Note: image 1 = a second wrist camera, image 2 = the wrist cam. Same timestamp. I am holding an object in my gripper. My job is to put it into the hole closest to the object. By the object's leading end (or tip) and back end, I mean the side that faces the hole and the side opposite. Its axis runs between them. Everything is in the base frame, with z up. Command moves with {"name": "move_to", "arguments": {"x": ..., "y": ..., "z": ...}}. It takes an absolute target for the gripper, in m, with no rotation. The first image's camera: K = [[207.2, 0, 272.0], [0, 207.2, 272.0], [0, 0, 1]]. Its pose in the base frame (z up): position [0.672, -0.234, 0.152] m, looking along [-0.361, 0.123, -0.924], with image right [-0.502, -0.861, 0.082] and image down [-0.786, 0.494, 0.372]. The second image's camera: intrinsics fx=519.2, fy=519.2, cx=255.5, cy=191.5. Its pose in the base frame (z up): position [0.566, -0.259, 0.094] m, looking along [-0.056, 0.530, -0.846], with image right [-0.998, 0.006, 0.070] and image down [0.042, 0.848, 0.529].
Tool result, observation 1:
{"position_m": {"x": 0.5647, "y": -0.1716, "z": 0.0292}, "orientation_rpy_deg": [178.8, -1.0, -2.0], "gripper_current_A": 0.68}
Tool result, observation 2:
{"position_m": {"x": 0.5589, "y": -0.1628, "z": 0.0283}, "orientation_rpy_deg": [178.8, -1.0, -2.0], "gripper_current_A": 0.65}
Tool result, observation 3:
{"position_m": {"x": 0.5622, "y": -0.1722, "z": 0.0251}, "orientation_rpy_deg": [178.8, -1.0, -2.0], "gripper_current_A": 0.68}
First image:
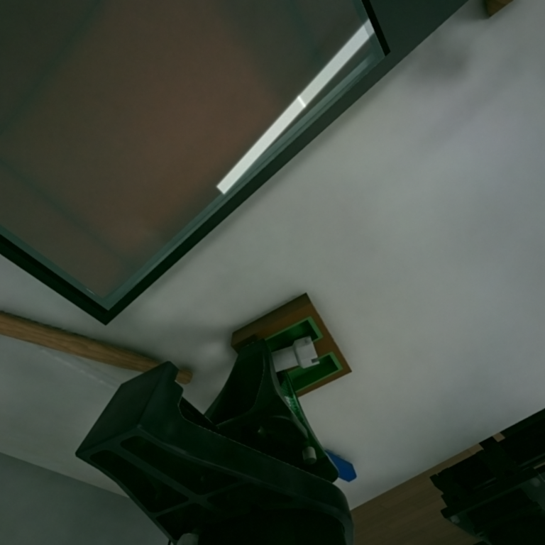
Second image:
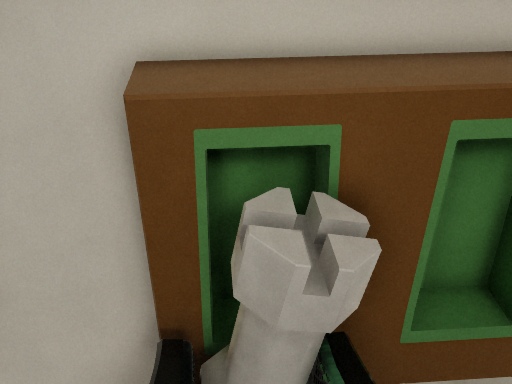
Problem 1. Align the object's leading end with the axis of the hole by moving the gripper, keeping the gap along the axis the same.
{"name": "move_to", "arguments": {"x": 0.5626, "y": -0.1769, "z": 0.0251}}

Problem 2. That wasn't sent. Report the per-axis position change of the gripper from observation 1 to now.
{"x": -0.0025, "y": -0.0006, "z": -0.0041}

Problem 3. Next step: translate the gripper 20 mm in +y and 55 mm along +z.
{"name": "move_to", "arguments": {"x": 0.5622, "y": -0.1522, "z": 0.0801}}

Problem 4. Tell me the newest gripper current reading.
0.68 A
